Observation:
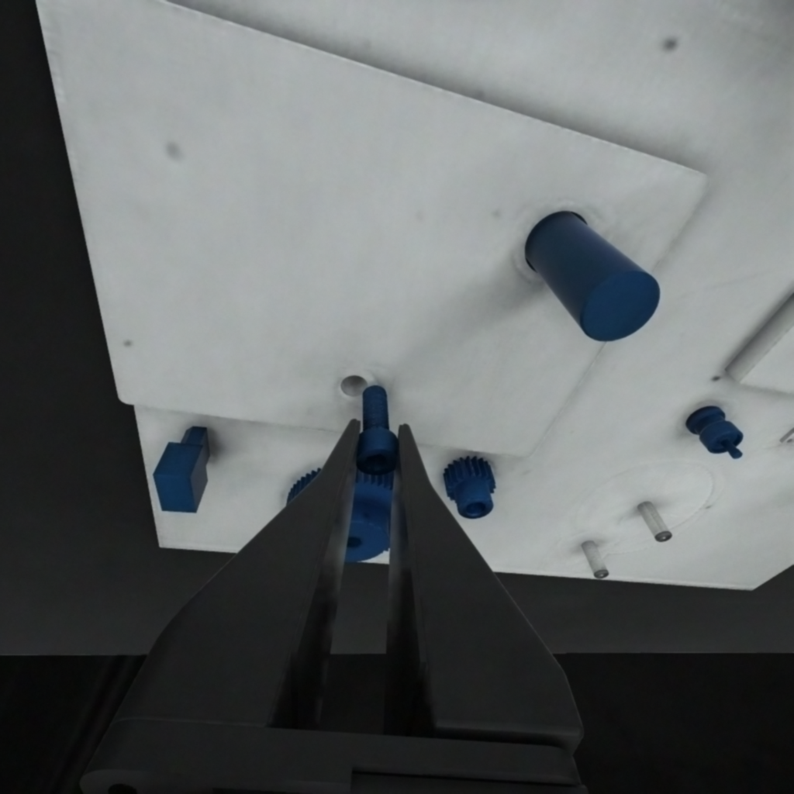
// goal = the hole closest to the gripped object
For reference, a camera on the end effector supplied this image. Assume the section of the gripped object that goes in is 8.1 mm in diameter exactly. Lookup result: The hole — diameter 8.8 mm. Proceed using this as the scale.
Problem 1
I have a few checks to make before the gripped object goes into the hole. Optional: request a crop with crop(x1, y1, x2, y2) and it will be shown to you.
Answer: crop(300, 360, 430, 490)
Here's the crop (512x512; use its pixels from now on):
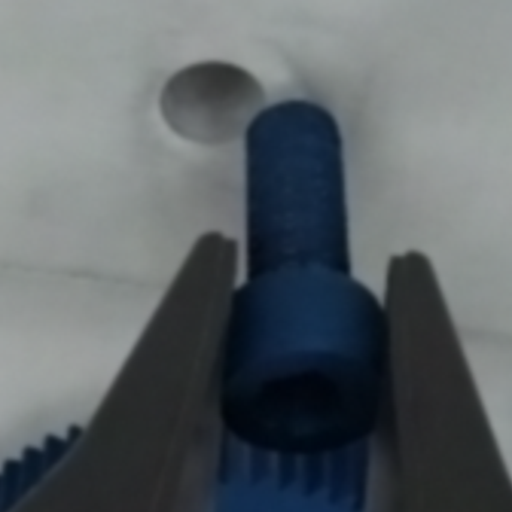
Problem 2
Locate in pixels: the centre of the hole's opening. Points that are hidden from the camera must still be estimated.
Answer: (213, 105)
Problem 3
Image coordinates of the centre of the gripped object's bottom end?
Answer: (293, 136)
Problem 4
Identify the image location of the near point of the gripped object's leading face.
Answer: (294, 100)
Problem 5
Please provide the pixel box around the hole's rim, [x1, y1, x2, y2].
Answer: [160, 63, 266, 145]
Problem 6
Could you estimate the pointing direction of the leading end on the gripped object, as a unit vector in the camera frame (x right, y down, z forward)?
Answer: [-0.07, -0.69, 0.72]
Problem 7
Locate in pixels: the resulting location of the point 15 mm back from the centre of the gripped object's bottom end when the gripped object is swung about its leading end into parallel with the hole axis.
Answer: (297, 258)
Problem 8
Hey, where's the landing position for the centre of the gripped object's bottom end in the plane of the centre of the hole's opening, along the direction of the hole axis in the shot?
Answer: (292, 118)
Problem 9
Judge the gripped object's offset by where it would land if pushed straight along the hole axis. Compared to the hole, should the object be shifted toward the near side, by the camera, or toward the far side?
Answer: Toward the near side, 1.4 mm.
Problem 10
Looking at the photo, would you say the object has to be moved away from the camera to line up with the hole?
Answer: No
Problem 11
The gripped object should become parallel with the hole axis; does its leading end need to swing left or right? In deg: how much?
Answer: 0.5 deg right
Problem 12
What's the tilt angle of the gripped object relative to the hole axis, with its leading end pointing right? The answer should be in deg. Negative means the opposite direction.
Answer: -0.5
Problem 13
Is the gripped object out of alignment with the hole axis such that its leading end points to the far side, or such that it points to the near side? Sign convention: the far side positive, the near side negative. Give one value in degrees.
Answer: -4.4
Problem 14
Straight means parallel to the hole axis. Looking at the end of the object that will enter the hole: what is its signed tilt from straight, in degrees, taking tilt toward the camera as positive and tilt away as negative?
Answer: 4.4°
